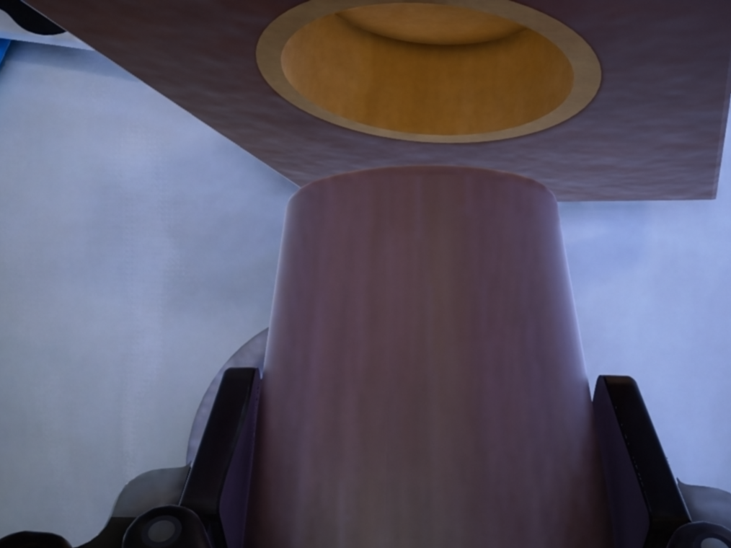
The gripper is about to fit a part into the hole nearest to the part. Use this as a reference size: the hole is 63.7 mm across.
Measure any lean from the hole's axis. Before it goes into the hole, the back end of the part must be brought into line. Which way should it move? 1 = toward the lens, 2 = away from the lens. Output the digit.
1

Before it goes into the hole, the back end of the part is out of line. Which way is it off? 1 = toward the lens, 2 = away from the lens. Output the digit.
2

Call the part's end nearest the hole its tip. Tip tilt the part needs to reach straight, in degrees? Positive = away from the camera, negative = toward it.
+2°

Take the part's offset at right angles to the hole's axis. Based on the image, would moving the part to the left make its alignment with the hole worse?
No

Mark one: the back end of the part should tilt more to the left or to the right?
left

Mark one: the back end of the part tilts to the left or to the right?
right

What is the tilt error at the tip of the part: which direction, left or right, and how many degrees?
Left, 6°
